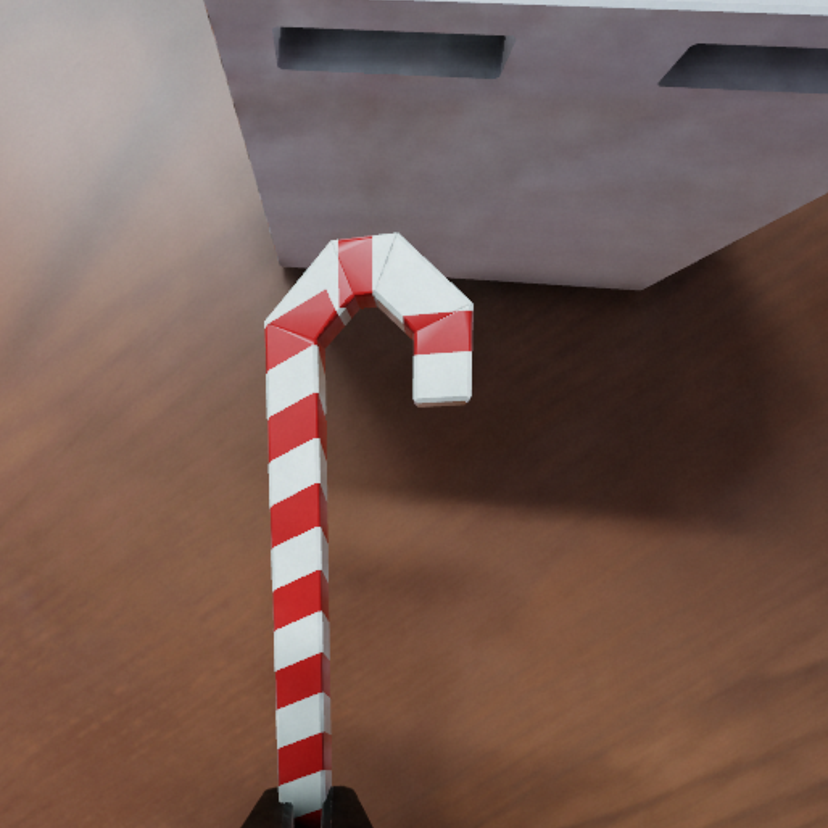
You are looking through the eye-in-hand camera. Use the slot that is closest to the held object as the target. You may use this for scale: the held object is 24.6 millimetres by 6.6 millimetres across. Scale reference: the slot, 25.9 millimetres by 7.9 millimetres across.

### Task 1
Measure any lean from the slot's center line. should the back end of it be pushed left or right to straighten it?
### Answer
left

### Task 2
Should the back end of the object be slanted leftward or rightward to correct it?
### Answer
It should be slanted leftward.

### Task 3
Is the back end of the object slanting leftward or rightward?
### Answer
It slants rightward.

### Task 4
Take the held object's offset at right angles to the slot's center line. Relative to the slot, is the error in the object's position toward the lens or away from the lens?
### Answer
Away from the lens

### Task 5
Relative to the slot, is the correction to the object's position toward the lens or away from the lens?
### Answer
Toward the lens

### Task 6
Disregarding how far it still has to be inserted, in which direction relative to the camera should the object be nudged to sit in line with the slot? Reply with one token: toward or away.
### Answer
toward
